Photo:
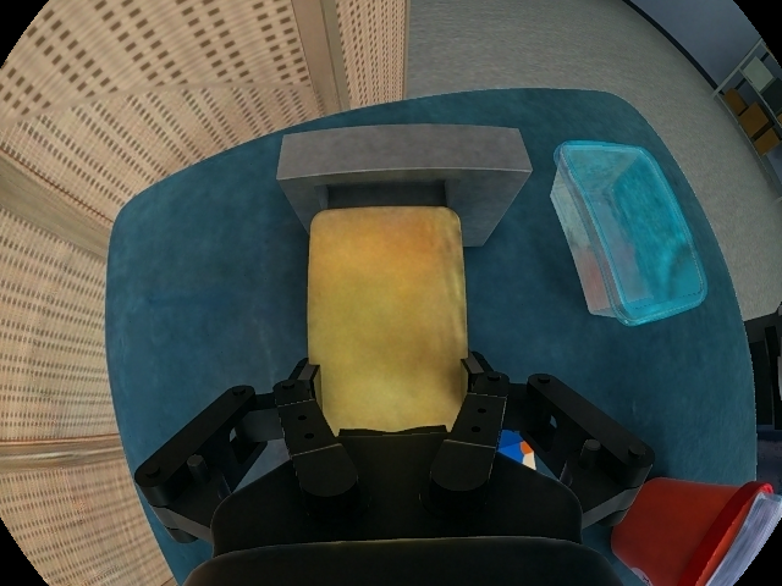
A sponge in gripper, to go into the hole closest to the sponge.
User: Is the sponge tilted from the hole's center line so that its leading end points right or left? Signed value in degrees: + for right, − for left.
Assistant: 0.9

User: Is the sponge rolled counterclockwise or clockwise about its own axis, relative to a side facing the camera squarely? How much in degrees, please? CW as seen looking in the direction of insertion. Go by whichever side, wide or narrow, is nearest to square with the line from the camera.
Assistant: Counterclockwise, 0.2°

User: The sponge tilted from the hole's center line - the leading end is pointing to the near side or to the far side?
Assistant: Near side

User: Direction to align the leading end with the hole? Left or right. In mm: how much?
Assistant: Right, 2 mm

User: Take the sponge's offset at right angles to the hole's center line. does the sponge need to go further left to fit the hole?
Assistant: no
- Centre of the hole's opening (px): (387, 198)
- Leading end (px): (384, 218)
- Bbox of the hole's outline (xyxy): [312, 178, 460, 218]
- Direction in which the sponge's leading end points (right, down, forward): [-0.04, -0.99, 0.15]
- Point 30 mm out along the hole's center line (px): (390, 251)
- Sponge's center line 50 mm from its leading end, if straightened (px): (389, 315)
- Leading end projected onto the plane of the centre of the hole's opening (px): (383, 199)
